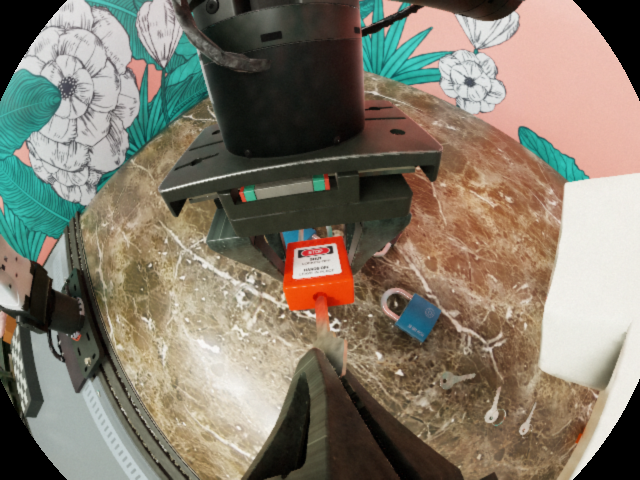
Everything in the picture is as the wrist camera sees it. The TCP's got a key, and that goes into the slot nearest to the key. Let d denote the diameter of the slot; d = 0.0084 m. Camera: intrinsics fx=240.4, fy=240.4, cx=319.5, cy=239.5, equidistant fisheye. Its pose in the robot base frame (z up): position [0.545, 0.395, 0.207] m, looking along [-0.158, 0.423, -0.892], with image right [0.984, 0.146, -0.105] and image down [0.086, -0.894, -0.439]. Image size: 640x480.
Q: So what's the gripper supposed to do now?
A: Swing the key's tail end 6° away from the camera, pivoting on its leading end. Then guide it straight in.

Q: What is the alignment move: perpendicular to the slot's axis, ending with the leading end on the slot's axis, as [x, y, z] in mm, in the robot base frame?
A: [-0.1, -0.1, -0.2]

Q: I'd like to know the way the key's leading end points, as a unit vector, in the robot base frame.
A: [-0.24, 0.77, -0.59]

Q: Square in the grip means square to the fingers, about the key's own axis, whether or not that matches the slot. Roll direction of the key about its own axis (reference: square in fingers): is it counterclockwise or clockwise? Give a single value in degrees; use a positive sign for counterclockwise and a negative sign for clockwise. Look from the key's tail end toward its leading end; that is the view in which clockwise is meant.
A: -8

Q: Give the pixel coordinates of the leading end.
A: [320, 297]

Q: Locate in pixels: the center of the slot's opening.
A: [320, 296]

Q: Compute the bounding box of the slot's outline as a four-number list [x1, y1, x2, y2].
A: [312, 291, 327, 301]

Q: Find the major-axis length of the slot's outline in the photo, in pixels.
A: 15 px

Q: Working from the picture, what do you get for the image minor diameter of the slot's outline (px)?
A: 10 px

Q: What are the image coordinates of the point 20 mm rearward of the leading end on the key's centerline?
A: [322, 323]

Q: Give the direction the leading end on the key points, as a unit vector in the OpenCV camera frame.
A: [-0.06, -0.45, 0.89]

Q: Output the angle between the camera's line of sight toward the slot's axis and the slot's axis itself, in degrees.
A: 46°

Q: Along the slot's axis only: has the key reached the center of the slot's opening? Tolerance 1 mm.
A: yes

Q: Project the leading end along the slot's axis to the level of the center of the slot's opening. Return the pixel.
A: [320, 296]
